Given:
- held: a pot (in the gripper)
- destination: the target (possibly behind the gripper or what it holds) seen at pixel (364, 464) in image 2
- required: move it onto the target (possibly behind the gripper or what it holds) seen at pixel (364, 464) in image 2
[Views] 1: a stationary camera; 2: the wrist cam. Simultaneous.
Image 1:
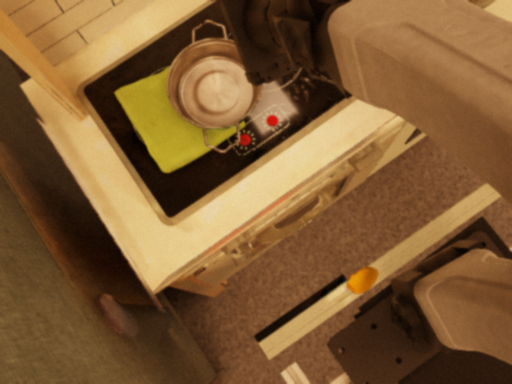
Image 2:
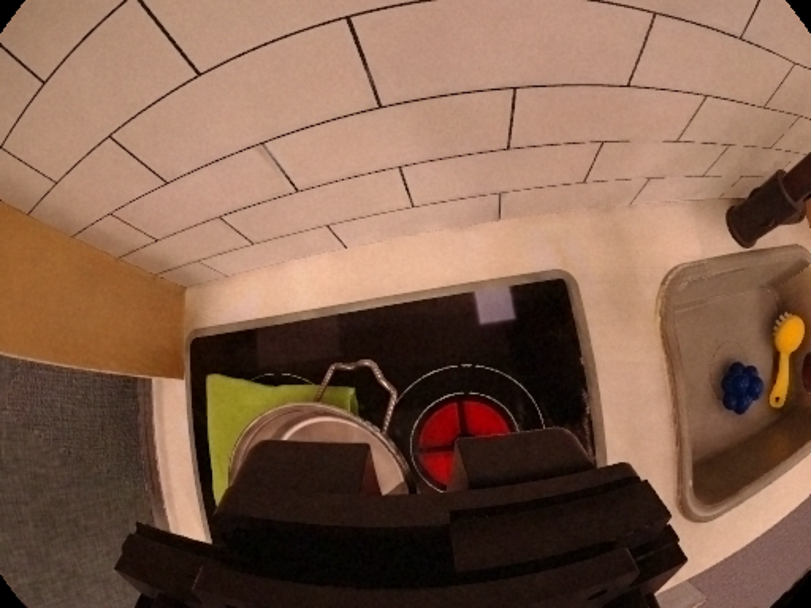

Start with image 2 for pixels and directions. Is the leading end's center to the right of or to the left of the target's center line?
Left

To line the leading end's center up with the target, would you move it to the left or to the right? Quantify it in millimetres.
11.9 mm right

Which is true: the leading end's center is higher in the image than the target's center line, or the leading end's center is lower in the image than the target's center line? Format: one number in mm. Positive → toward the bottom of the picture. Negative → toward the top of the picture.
10.7

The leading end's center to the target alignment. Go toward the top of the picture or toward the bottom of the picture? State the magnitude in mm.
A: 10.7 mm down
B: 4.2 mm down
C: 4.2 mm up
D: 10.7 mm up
D

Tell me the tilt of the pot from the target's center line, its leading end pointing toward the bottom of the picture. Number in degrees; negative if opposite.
-1
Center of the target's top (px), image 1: (224, 85)
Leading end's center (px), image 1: (217, 92)
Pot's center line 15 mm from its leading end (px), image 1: (216, 87)
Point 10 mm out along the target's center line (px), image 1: (223, 82)
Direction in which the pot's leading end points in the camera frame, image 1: [0.03, 0.19, 0.98]
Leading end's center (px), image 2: (334, 487)
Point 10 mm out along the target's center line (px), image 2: (359, 468)
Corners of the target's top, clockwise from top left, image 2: (188, 338), (565, 275), (600, 564), (218, 568)

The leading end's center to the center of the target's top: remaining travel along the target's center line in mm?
Unclear at this size: roughly 2 to 23 mm. A closer look would settle it.
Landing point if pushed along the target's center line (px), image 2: (345, 479)
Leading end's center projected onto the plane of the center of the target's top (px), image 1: (218, 98)
